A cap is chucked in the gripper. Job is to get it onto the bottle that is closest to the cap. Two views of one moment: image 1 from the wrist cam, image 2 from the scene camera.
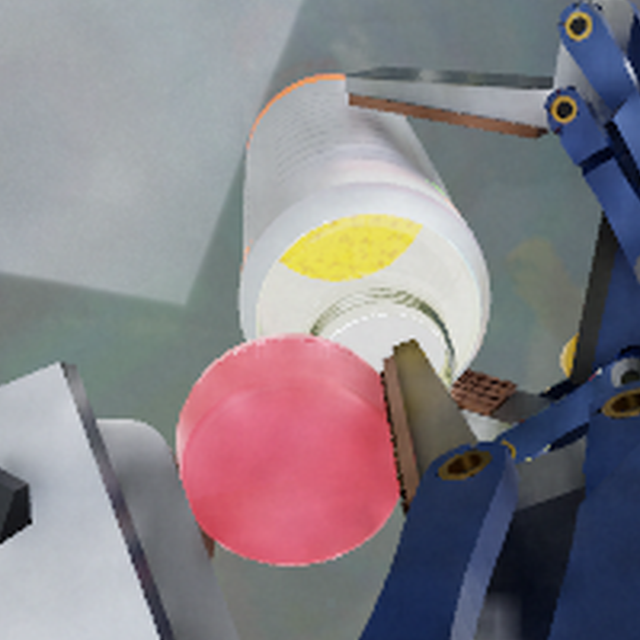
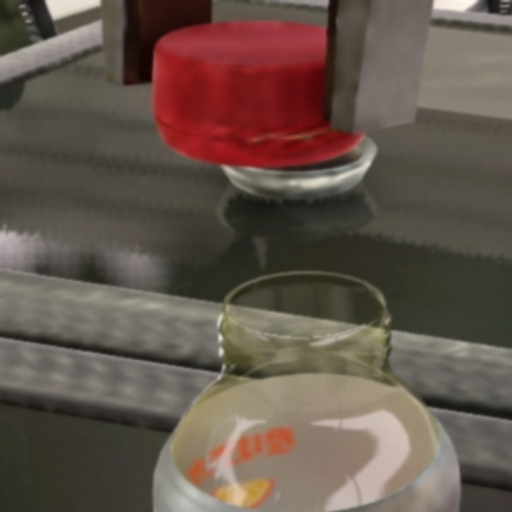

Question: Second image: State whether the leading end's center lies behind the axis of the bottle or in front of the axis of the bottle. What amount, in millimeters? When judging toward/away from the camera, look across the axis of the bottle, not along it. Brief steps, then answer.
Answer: The second image: leading end at (264, 137), bottle at (305, 303)
The first image: leading end at (290, 424), bottle at (382, 378)
Let g be the gap along the axis, d the offset away from the second image's camera, and s the offset to the right in the second image
s ≈ -6.3 mm
In the second image it looks 31.3 mm out along the axis: 0.91 g + 0.42 d + 0.01 s = 31.3
In the first image it looks 4.3 mm out along the axis: 0.47 g - 0.62 d - 0.63 s = 4.3
Solving: g = 25.7 mm, d = 19.0 mm
=> 19.0 mm behind
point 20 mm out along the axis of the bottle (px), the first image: (393, 427)
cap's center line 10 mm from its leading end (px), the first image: (292, 454)
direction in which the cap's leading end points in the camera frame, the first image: [-0.05, -0.49, 0.87]
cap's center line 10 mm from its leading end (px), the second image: (262, 84)
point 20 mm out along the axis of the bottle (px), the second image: (302, 200)
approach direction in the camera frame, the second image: [-0.06, 0.90, 0.44]
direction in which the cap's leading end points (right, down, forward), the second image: [-0.06, 0.89, 0.45]
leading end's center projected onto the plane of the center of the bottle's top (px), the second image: (269, 263)
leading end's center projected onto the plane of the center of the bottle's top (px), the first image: (286, 361)

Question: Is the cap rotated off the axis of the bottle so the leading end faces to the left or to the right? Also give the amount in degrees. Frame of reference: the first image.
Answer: 0°
